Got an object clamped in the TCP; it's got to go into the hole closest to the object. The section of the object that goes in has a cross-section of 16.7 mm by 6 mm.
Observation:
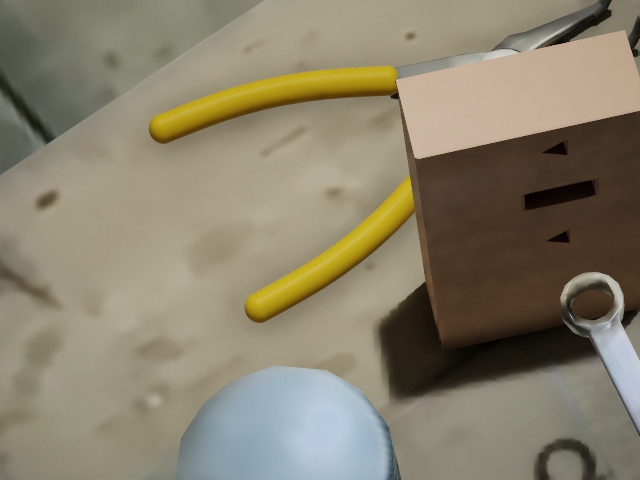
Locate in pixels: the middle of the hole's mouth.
(560, 195)
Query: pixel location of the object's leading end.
(579, 279)
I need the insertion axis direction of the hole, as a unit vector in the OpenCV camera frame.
[-0.18, -0.85, 0.49]
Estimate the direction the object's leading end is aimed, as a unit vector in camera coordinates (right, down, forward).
[-0.35, -0.79, 0.51]
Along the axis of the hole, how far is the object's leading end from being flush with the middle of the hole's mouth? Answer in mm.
26.1 mm
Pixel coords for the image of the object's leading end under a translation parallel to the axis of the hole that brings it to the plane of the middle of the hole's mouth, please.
(556, 196)
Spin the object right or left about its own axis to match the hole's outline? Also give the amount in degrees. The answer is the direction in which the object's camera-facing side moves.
Right, 4 deg
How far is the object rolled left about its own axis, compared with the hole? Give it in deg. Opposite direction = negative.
4
